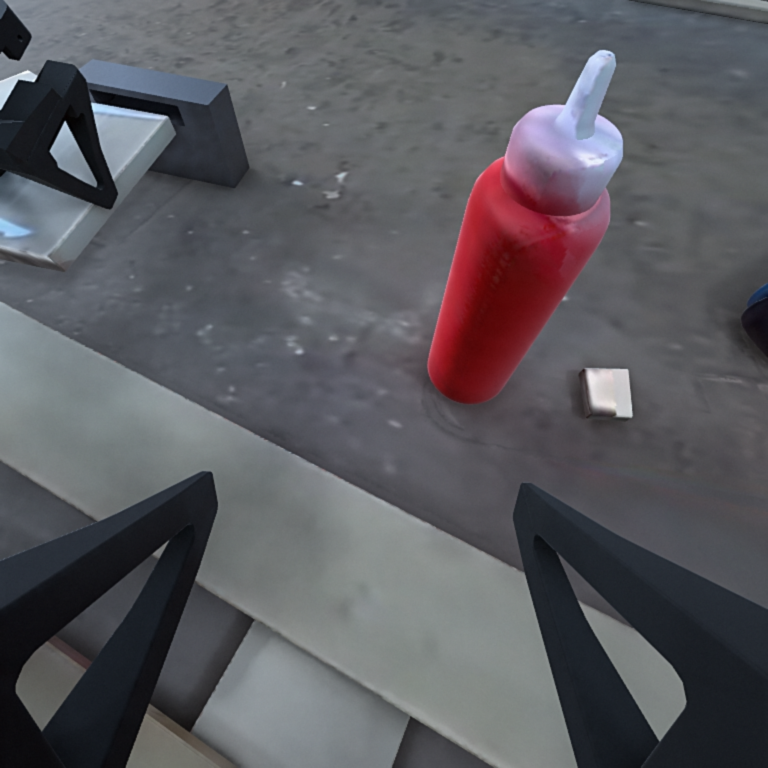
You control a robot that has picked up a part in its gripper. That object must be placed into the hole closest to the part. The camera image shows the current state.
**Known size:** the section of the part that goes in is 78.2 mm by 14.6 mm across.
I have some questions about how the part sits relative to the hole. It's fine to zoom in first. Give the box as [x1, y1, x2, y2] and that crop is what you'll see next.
[0, 10, 270, 280]
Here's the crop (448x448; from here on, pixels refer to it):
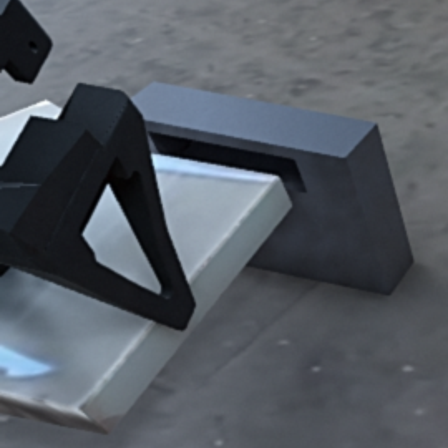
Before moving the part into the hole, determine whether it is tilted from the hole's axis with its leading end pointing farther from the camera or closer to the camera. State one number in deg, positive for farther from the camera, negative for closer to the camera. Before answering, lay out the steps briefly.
If it were straight, the part would be seen about 50° from end-on
It's seen about 51° from end-on
Its back end leans 51 - 50 = 1° farther from the camera, so its leading end points closer to the camera
=> -1
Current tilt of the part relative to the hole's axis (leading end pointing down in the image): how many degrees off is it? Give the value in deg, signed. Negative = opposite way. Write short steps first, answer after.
Leading end at (214, 177)
50 mm back along its center line: (157, 241)
If it were straight, that would be at (152, 234)
The difference has a component of 8.5 px down in the image
At about 3.03 px/mm, that's 8.5 / 3.03 = 2.8 mm
Its back end leans asin(2.8 / 50) = 3° that way, so its leading end points up in the image
=> -3
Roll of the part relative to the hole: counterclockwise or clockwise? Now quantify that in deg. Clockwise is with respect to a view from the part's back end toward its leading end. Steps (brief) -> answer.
Across its leading end, its midline runs from (205, 161) to (222, 192)
Matched to the hole, that would run from (205, 161) to (222, 192)
So it's rolled about 0°
=> 0°
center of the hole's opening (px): (228, 162)
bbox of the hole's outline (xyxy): [146, 130, 307, 193]
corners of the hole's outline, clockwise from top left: (146, 130), (294, 159), (307, 193), (165, 165)
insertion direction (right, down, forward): [0.25, -0.84, 0.48]
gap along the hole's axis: 13.2 mm
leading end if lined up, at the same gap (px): (213, 176)
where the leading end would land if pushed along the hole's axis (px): (228, 163)
